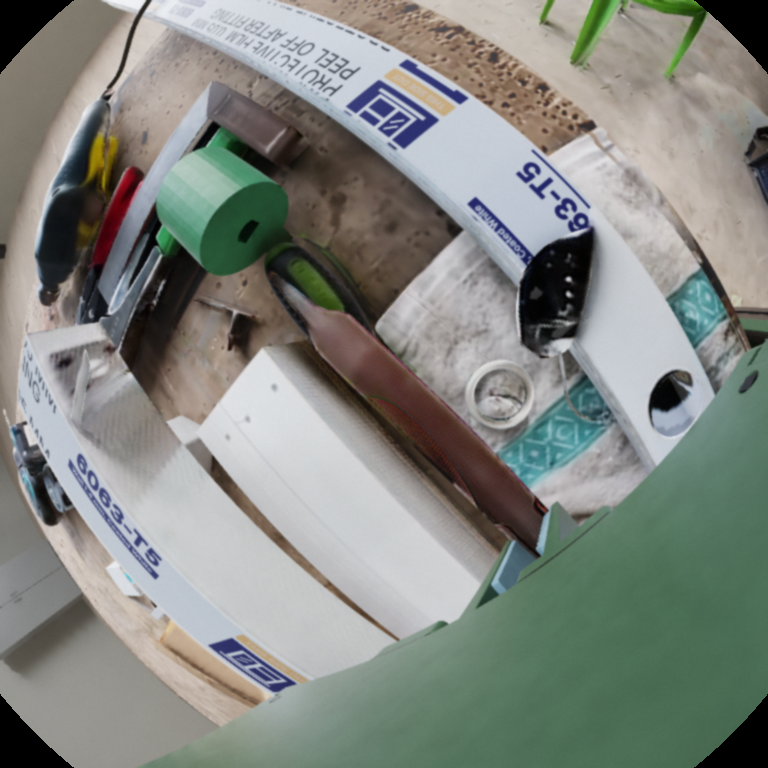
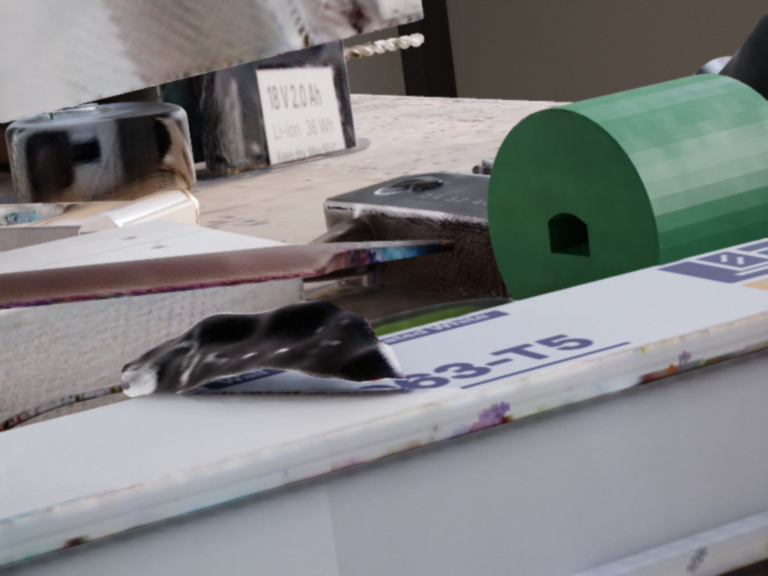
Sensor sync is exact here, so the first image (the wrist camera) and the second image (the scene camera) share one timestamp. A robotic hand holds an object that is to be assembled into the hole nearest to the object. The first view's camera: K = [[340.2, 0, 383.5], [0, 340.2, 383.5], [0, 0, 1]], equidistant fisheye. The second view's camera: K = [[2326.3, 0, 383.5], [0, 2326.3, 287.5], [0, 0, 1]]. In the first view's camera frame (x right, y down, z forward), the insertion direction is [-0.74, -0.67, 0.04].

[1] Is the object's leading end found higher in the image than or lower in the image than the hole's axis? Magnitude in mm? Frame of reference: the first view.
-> Lower, 8.2 mm
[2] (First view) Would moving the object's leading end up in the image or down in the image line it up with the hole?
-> Up
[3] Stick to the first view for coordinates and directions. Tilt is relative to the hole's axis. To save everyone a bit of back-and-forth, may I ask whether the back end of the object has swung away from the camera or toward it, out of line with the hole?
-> Toward
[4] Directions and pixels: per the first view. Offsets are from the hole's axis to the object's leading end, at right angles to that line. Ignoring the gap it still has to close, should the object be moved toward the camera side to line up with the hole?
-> No
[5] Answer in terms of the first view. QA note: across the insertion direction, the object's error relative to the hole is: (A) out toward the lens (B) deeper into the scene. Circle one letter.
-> A
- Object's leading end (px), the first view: (269, 272)
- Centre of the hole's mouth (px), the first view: (247, 231)
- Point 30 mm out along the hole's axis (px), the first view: (282, 262)
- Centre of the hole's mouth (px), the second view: (568, 233)
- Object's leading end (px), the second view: (451, 244)
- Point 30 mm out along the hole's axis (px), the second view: (470, 260)
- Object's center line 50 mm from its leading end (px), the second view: (273, 260)
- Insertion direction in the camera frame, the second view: [0.78, -0.21, 0.58]
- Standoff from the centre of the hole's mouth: 28.9 mm
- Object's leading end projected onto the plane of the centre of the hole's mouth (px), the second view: (545, 220)
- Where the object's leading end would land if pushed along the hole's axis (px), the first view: (236, 242)
